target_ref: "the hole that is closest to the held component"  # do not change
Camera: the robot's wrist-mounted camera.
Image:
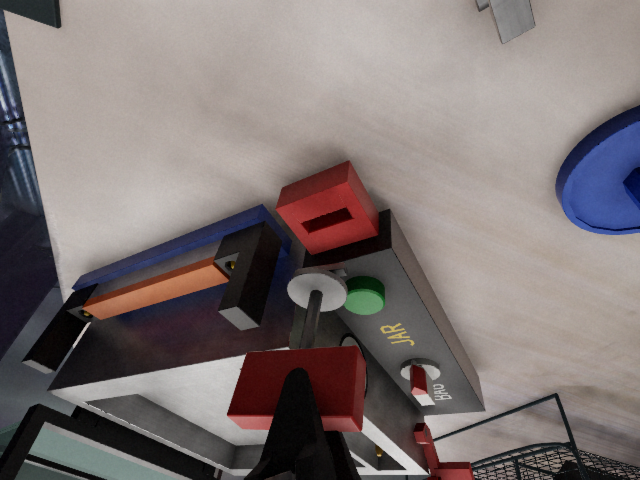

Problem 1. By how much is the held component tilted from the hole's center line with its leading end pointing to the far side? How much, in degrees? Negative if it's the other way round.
1
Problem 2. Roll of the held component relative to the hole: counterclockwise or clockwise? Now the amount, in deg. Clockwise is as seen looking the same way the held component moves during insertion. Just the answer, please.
Clockwise, 9 degrees
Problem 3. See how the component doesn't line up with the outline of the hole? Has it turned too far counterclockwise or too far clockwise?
clockwise
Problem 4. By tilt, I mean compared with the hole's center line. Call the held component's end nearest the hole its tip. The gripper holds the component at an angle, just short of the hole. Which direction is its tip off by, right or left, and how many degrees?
Right, 2 degrees
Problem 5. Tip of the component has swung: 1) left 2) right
2
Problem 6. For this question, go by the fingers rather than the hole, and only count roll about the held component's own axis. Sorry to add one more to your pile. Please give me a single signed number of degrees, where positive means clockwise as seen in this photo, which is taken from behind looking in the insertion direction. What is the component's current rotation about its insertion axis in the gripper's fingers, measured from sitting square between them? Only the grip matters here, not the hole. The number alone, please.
9
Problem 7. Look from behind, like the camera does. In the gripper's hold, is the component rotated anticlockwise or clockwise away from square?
It's rotated clockwise by 9 degrees.
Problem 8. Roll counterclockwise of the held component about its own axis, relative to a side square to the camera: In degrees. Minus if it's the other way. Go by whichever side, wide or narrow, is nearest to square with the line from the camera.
27
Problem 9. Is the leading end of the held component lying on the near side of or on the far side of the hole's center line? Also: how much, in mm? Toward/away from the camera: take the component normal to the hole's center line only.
Near side, 2.4 mm
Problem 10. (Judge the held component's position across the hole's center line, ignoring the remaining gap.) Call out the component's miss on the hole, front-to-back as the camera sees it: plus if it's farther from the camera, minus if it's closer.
-2.4 mm
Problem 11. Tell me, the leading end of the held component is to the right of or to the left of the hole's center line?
Right
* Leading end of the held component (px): [321, 267]
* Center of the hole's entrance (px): [326, 220]
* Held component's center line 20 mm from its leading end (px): [314, 303]
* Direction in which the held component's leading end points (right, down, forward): [0.15, -0.68, 0.72]
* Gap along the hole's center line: 34.3 mm
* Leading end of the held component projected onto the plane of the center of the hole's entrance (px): [328, 217]
